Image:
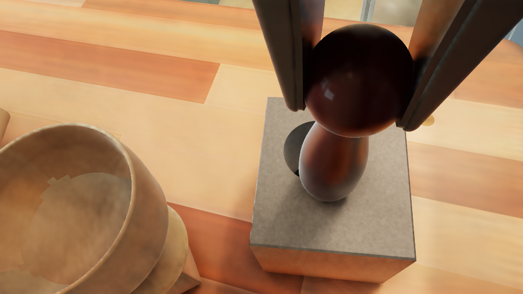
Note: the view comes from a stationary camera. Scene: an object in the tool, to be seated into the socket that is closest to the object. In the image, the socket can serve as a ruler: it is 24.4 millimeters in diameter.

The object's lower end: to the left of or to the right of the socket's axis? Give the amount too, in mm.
Right, 4 mm
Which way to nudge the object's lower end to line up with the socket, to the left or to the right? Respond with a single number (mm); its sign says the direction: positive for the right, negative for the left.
-4
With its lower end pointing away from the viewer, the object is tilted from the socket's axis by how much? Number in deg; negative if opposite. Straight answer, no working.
9
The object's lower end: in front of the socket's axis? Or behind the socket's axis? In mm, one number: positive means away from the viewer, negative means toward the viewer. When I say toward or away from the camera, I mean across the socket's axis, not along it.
-10
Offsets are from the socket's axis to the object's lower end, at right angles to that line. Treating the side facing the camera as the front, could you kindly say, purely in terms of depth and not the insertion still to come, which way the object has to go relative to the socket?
Toward the back
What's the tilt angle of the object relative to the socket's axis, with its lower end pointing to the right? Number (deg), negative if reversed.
-2
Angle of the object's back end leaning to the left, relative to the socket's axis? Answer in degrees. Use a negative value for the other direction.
-2
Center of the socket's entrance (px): (318, 150)
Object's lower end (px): (327, 176)
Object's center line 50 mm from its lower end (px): (345, 115)
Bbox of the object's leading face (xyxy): [301, 152, 353, 202]
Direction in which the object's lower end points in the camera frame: [0.10, 0.32, 0.94]
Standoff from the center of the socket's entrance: 2 mm
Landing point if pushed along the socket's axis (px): (326, 178)
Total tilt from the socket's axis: 9°
